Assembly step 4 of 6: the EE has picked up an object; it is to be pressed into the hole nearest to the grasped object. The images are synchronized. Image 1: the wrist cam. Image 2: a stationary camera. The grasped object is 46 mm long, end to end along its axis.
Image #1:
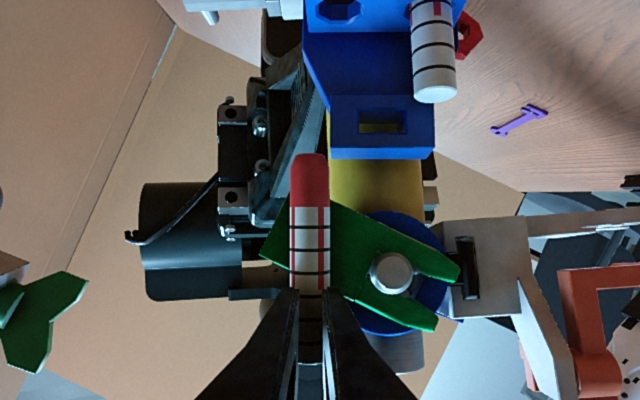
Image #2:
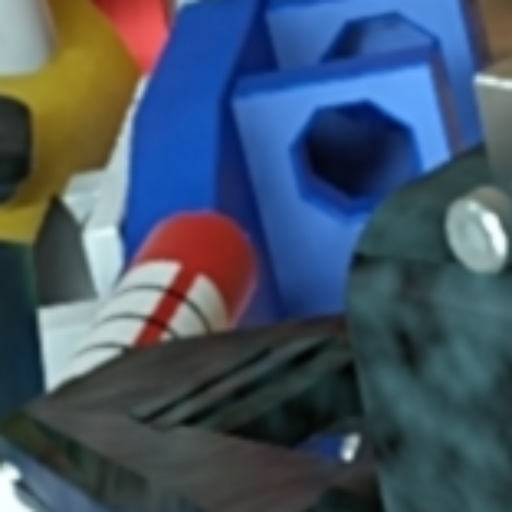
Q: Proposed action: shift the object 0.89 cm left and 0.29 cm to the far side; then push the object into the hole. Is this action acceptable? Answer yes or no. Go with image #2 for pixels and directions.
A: No. That move goes the wrong way. Tilt the object's back end 5.7 deg right and 3.0 deg to the near side, pivoting on its leading end. Shift the object 0.89 cm right and 0.29 cm to the far side. Then guide it straight in.
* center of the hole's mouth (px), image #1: [339, 10]
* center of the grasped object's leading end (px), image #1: [309, 154]
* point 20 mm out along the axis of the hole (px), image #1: [340, 95]
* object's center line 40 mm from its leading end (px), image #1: [310, 331]
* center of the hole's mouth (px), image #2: [356, 162]
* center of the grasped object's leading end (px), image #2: [209, 250]
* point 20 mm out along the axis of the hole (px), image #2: [327, 259]
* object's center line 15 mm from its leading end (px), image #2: [158, 334]
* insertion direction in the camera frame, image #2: [0.12, -0.37, 0.92]
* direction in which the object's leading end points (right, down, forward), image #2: [0.23, -0.38, 0.90]
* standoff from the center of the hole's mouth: 3.16 cm
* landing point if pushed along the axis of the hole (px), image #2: [265, 97]
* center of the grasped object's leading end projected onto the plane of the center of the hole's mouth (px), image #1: [309, 26]
